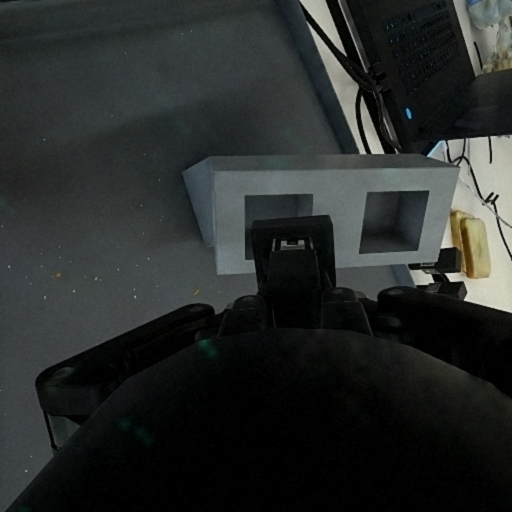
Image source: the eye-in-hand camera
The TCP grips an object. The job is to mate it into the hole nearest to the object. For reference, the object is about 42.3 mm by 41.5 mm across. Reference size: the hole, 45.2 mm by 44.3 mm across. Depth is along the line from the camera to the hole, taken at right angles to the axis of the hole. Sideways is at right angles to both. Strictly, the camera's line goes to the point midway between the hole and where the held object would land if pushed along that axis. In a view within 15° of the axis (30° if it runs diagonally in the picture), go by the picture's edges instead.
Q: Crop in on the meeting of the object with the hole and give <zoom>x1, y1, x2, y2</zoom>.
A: <zoom>200, 150, 390, 340</zoom>
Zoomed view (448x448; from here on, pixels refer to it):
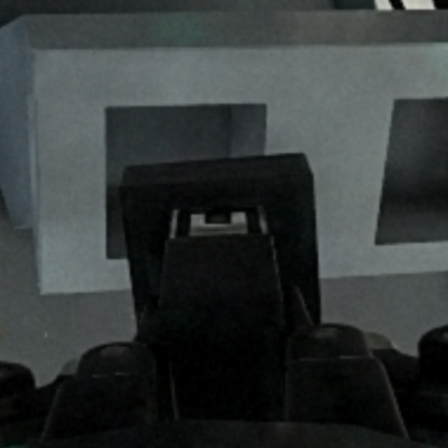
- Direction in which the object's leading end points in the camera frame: [0.09, -0.43, 0.90]
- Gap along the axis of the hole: 40.0 mm
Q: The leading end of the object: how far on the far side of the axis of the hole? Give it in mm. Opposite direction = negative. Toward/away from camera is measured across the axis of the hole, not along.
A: -0.1
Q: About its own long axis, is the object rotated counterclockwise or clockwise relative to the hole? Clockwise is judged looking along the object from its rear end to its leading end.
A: Counterclockwise
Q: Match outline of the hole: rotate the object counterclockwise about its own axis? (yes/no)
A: No
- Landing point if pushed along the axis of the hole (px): (187, 181)
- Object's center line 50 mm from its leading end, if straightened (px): (290, 354)
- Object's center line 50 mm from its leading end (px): (223, 356)
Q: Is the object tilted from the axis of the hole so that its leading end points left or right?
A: Right
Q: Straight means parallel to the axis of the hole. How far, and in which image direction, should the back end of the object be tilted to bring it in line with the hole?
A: 12° to the right
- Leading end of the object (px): (222, 241)
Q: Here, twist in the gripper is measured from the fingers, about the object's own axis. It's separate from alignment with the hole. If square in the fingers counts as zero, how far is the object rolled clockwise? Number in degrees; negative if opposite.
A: +1
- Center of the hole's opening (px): (186, 183)
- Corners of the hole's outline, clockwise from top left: (104, 107), (271, 102), (258, 251), (104, 259)
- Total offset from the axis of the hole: 0.4 mm
